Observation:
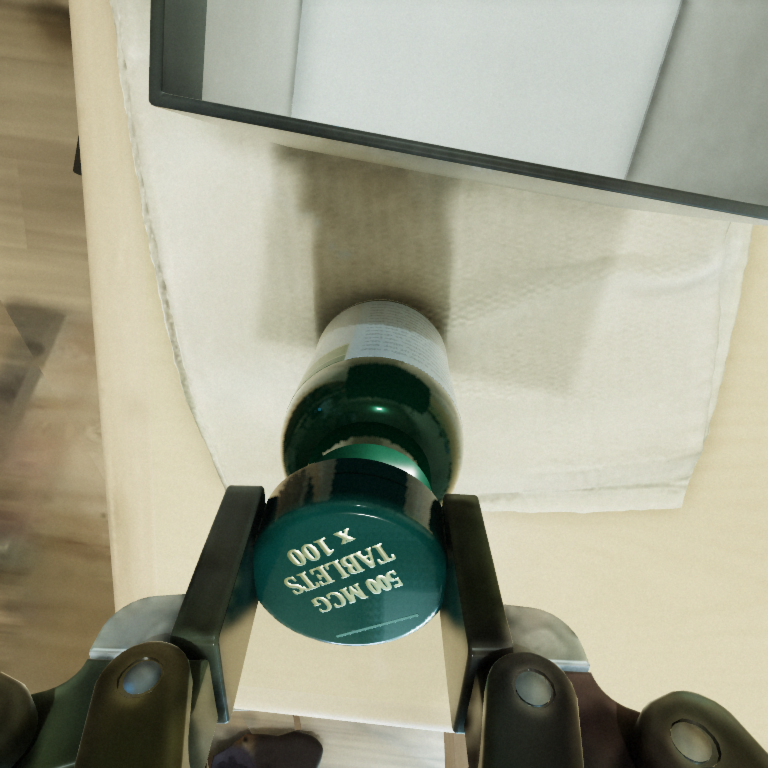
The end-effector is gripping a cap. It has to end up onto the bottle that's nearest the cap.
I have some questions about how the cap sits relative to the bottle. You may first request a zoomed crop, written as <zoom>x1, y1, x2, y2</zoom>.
<zoom>230, 360, 490, 620</zoom>
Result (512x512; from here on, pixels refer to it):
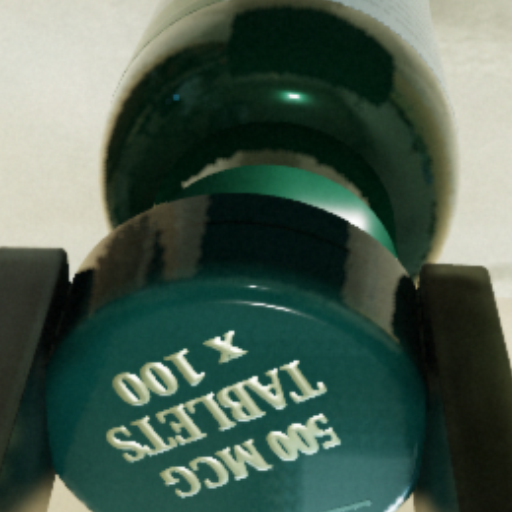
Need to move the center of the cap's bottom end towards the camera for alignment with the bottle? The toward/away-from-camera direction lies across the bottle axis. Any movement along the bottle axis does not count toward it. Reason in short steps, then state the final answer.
Leading end at (245, 337), bottle at (267, 282)
Gap along the axis ≈ 7.3 mm
Pushed straight on, it lands at (250, 298)
Its miss has a component of 18.5 px away from the camera
Scale that way ≈ 7.36 px/mm
Offset = 18.5 / 7.36 = 2.5 mm
=> Yes
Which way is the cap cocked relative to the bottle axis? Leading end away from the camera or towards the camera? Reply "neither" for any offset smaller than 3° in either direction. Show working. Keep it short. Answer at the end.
If it were straight, the cap would be seen about 37° from end-on
It's seen about 44° from end-on
Its tail end leans 44 - 37 = 7° away from the camera, so its leading end points towards the camera
=> Towards
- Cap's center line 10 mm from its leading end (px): (238, 408)
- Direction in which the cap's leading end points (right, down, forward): [0.03, -0.48, 0.88]
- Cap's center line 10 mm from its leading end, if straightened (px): (237, 398)
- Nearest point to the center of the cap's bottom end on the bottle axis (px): (263, 320)
